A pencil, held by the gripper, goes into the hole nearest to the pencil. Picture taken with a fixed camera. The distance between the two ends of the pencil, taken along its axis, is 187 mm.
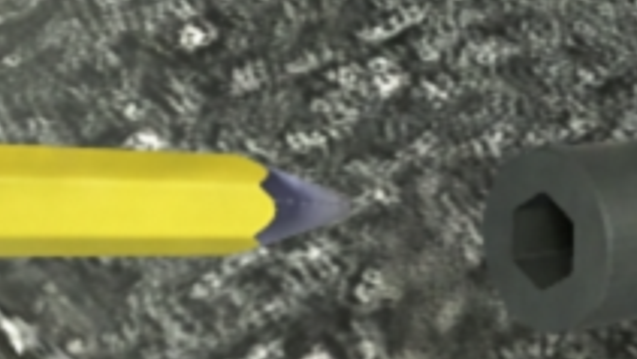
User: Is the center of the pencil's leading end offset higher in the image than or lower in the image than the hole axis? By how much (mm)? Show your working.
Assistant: Leading end at (347, 206), hole at (542, 241)
Gap along the axis ≈ 20.4 mm
Pushed straight in, it lands at (532, 186)
Its miss has a component of 55.2 px up in the image
Scale that way ≈ 11.31 px/mm
Offset = 55.2 / 11.31 = 4.9 mm
So: Higher, 4.9 mm
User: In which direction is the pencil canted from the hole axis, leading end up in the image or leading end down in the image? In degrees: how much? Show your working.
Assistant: Leading end at (347, 206)
20 mm back along its center line: (136, 202)
If it were straight, that would be at (125, 230)
The difference has a component of 25.8 px up in the image
At about 13.82 px/mm, that's 25.8 / 13.82 = 1.9 mm
Its tail end leans asin(1.9 / 20) = 5° that way, so its leading end points down in the image
So: Down, 5°
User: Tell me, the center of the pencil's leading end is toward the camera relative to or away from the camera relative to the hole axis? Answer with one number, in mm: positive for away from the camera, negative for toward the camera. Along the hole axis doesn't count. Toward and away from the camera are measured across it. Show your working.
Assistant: Leading end at (347, 206), hole at (542, 241)
Gap along the axis ≈ 20.4 mm
Pushed straight in, it lands at (532, 186)
Its miss has a component of 3.1 px away from the camera
Scale that way ≈ 7.6 px/mm
Offset = 3.1 / 7.6 = 0.4 mm
So: 0.4
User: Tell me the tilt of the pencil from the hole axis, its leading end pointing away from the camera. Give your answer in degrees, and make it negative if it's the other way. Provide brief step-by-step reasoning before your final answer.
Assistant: If it were straight, the pencil would be seen about 54° from end-on
It's seen about 50° from end-on
Its tail end leans 54 - 50 = 4° toward the camera, so its leading end points away from the camera
So: 4
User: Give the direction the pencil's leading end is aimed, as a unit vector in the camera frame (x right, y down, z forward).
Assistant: [0.70, 0.09, 0.71]
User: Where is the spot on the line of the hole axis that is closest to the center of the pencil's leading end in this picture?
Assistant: (357, 266)
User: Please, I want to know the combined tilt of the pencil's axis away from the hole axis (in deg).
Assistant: 7°
